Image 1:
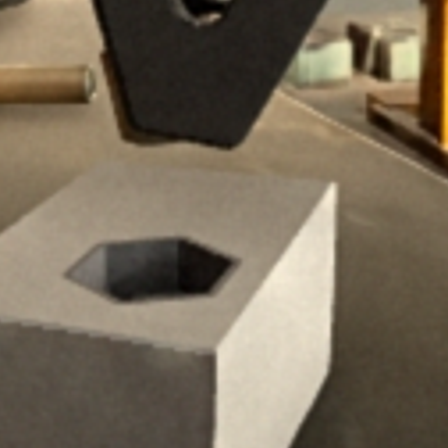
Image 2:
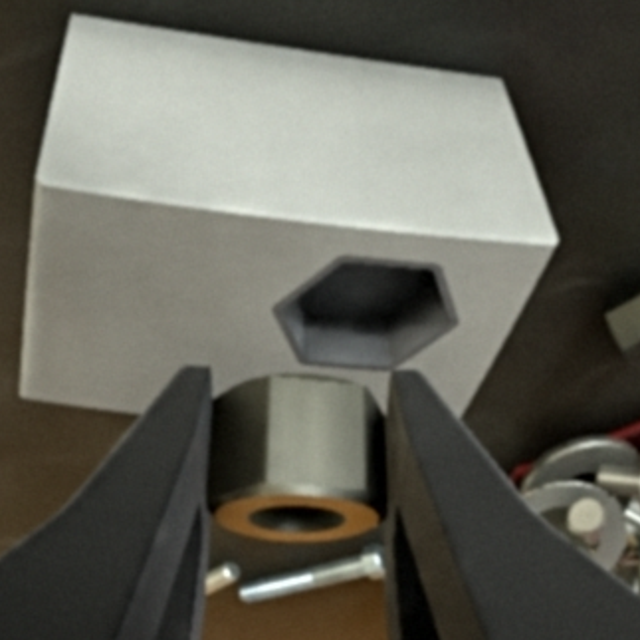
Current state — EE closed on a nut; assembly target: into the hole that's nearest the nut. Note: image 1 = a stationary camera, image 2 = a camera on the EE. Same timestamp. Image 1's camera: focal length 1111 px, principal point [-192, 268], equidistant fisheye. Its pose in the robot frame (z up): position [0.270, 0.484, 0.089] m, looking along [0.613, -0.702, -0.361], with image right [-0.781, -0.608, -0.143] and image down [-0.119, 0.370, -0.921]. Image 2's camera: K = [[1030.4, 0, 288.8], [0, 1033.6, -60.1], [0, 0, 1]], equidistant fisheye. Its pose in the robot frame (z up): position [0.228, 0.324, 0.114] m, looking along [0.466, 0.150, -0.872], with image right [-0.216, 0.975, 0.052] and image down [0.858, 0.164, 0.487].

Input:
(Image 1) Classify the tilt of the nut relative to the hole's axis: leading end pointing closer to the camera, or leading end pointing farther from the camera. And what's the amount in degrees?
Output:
closer, 6°

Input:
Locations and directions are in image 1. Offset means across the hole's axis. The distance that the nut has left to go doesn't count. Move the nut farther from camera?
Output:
No

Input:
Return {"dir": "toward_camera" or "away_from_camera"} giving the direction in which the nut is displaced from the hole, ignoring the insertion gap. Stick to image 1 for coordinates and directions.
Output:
{"dir": "away_from_camera"}

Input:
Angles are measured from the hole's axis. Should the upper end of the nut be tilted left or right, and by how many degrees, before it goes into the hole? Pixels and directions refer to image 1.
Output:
Right, 11 degrees

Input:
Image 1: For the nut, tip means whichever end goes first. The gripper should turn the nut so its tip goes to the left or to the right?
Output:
So the tip goes to the left.

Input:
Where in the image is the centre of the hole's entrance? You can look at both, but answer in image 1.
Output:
[153, 267]

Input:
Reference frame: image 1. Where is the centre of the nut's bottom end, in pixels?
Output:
[193, 128]

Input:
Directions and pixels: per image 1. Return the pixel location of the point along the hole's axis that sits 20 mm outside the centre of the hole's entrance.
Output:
[146, 117]

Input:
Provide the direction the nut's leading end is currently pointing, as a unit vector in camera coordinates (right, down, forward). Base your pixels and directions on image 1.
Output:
[0.29, 0.94, 0.20]

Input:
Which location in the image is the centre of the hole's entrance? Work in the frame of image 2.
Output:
[367, 317]

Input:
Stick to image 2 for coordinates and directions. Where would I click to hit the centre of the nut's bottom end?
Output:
[299, 405]

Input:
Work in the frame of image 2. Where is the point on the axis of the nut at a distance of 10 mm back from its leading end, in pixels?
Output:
[297, 490]

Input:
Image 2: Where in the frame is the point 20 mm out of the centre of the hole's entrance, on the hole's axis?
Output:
[386, 453]

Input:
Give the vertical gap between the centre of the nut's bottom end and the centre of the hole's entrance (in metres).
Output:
0.0160 m

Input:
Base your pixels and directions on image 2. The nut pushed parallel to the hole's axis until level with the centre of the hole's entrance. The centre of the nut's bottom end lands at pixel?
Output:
[291, 296]

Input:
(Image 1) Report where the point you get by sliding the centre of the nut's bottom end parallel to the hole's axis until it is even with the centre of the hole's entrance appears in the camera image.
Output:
[196, 242]

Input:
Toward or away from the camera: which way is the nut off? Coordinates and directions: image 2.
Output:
Toward the camera

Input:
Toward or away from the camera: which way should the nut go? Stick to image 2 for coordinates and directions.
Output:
Away from the camera
